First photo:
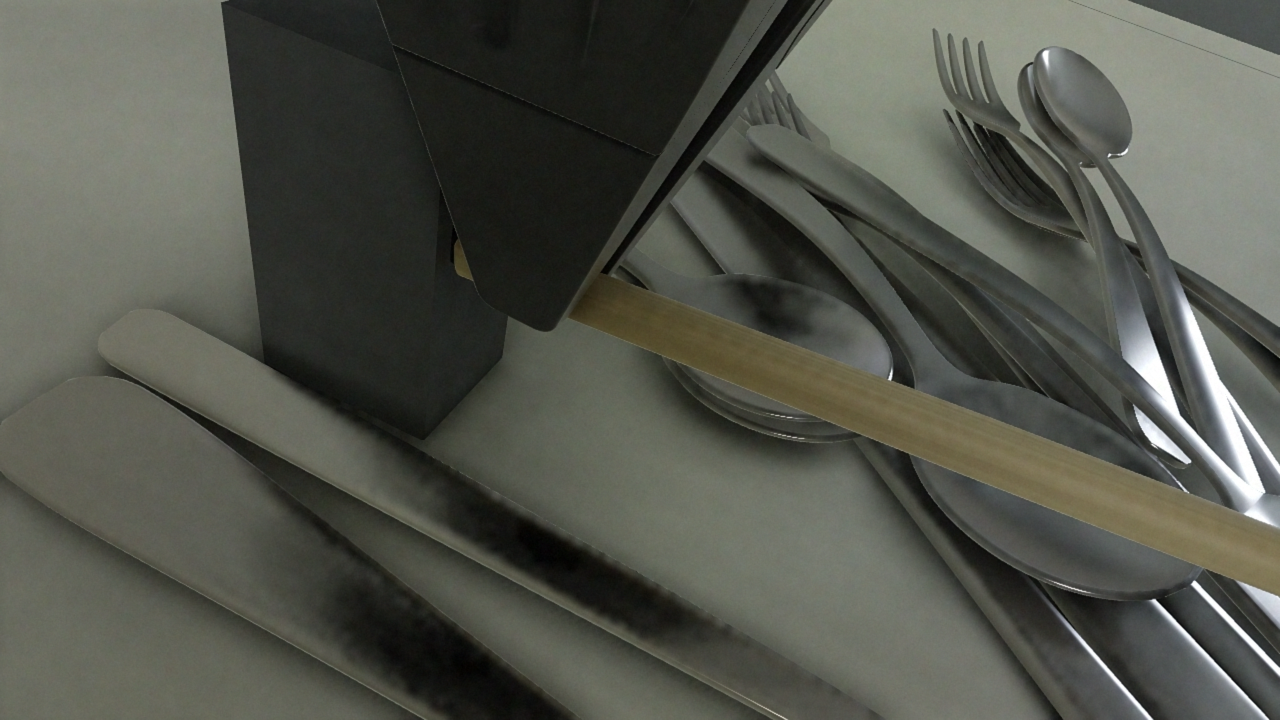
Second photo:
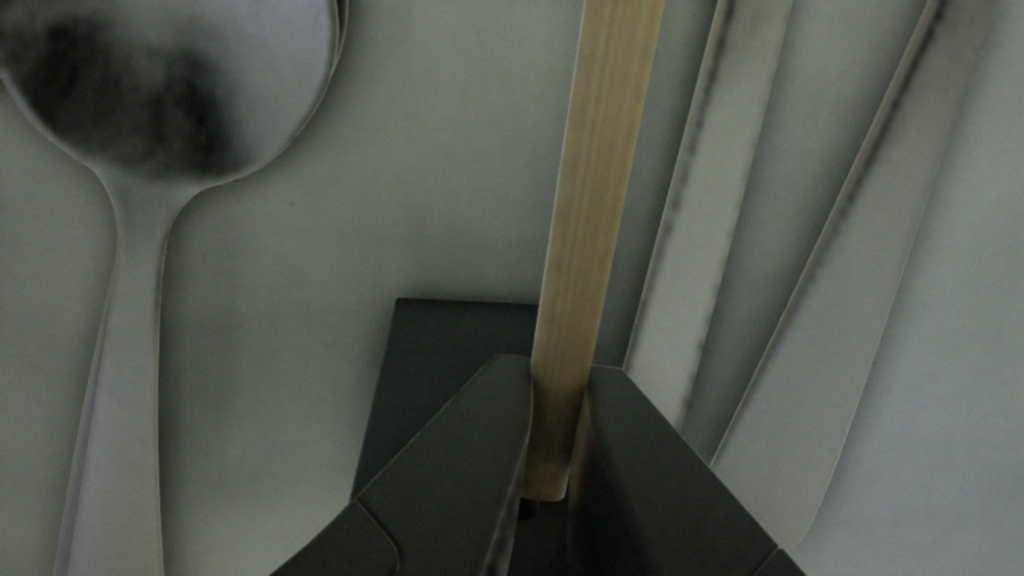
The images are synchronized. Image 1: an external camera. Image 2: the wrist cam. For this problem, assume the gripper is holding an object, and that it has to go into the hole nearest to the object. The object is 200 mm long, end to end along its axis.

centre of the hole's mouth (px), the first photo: x=467, y=232
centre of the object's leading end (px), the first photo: x=464, y=249
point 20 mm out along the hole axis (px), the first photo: x=596, y=288
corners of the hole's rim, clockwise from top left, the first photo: x=452, y=219, x=484, y=196, x=479, y=243, x=449, y=268
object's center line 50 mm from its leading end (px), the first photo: x=822, y=387
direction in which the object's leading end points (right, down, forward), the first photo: [-0.89, -0.36, 0.29]
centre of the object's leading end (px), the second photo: x=539, y=483
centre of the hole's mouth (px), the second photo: x=503, y=493
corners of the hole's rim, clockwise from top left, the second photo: x=471, y=466, x=540, y=470, x=537, y=522, x=465, y=518
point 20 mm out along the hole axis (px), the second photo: x=507, y=356
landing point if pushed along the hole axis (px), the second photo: x=538, y=496
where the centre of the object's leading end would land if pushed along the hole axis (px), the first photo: x=451, y=243

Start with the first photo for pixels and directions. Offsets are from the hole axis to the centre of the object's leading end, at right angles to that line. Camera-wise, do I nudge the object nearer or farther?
farther

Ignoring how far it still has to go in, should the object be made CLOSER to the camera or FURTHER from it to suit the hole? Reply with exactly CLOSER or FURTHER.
FURTHER

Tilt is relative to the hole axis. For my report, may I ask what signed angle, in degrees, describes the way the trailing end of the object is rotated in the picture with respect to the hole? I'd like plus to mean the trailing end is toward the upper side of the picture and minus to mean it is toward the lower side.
+3°

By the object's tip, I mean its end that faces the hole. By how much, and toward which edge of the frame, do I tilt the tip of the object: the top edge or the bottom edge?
3° toward the top edge

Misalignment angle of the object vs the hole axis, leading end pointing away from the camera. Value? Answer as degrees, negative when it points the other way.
+7

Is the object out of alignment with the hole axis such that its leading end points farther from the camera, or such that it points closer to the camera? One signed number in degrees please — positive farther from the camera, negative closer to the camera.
+7

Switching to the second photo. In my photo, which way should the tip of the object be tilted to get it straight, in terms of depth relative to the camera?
Toward the camera

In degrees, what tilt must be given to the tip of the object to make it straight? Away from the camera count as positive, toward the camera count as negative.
-7°

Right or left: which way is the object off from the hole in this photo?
It's off to the right.
